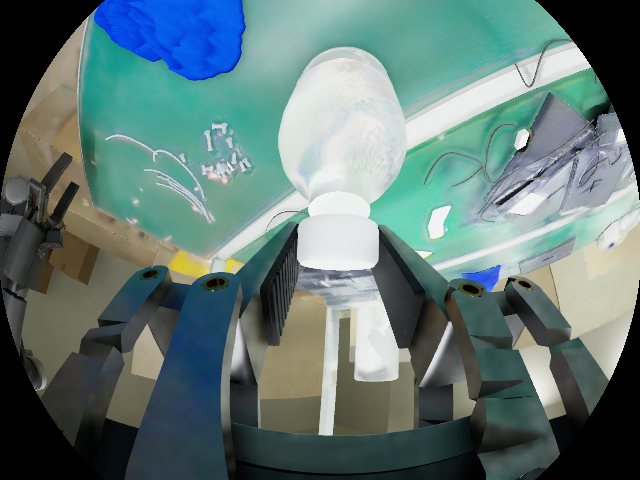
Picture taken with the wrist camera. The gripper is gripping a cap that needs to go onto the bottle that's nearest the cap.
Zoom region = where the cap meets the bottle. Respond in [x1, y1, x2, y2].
[260, 140, 410, 290]
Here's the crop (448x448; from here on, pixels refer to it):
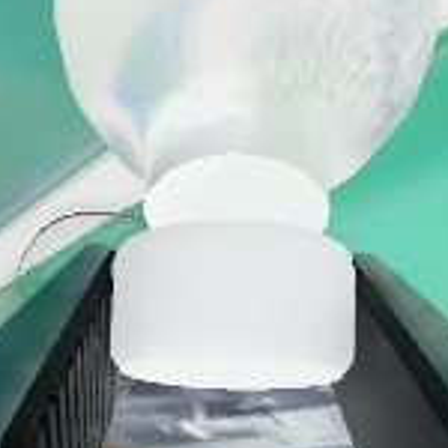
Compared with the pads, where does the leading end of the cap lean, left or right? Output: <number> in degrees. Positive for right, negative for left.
0
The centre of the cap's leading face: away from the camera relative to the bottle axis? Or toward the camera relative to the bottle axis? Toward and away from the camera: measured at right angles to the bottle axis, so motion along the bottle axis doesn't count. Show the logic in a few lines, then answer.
Leading end at (234, 262), bottle at (236, 215)
Gap along the axis ≈ 10.8 mm
Pushed straight on, it lands at (235, 205)
Its miss has a component of 10.0 px toward the camera
Scale that way ≈ 3.76 px/mm
Offset = 10.0 / 3.76 = 2.7 mm
Final answer: Toward
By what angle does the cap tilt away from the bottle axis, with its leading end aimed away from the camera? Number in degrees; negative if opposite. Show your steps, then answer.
If it were straight, the cap would be seen about 57° from end-on
It's seen about 72° from end-on
Its rear end leans 72 - 57 = 15° away from the camera, so its leading end points toward the camera
Final answer: -15
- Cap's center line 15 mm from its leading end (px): (231, 361)
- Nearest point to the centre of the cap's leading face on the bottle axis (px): (235, 271)
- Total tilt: 15°
